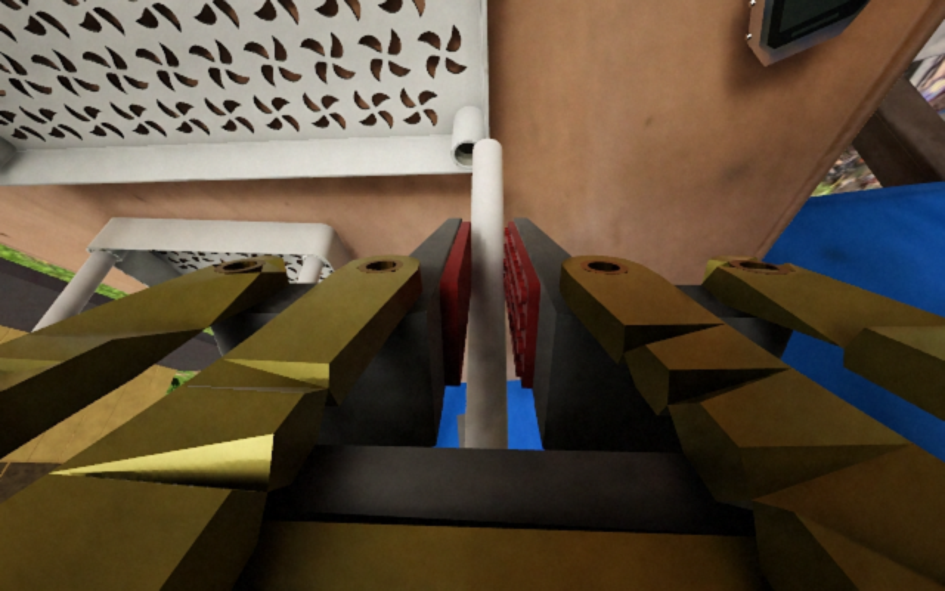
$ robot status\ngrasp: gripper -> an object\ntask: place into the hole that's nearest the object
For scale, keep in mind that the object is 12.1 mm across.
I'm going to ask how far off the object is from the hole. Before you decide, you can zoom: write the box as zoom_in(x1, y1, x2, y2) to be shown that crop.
zoom_in(410, 50, 580, 220)
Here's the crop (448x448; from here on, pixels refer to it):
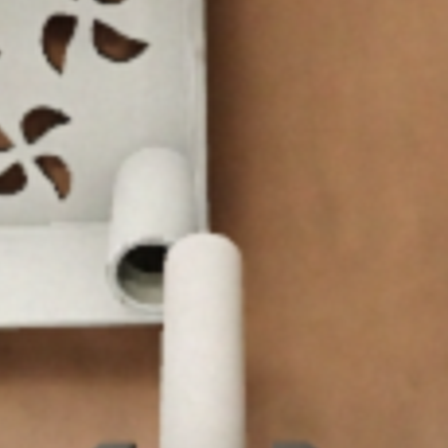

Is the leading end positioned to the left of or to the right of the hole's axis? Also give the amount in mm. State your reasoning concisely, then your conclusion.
Leading end at [203, 263], hole at [152, 277]
Gap along the axis ≈ 8.5 mm
Pushed straight in, it lands at [204, 229]
Its miss has a component of 49.5 px right
Scale that way ≈ 5.97 px/mm
Offset = 49.5 / 5.97 = 8.3 mm
Answer: Right, 8.3 mm

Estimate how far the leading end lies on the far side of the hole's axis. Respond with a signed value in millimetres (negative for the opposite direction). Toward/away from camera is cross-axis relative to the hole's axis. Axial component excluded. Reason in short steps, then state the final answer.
Leading end at [203, 263], hole at [152, 277]
Gap along the axis ≈ 8.5 mm
Pushed straight in, it lands at [204, 229]
Its miss has a component of 50.2 px to the near side
Scale that way ≈ 5.29 px/mm
Offset = 50.2 / 5.29 = 9.5 mm
Answer: -9.5

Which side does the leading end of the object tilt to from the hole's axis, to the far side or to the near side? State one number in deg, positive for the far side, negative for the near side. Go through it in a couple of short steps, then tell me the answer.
If it were straight, the object would be seen about 37° from end-on
It's seen about 43° from end-on
Its rear end leans 43 - 37 = 6° to the far side, so its leading end points to the near side
Answer: -6

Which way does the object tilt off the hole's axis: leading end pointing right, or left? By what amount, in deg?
Left, 1°
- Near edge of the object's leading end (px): [206, 231]
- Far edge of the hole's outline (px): [152, 307]
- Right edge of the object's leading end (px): [242, 265]
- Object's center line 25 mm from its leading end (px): [203, 391]
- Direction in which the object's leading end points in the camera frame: [0.02, -0.92, 0.39]
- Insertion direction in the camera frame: [0.03, -0.88, 0.48]
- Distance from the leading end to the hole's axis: 12.6 mm
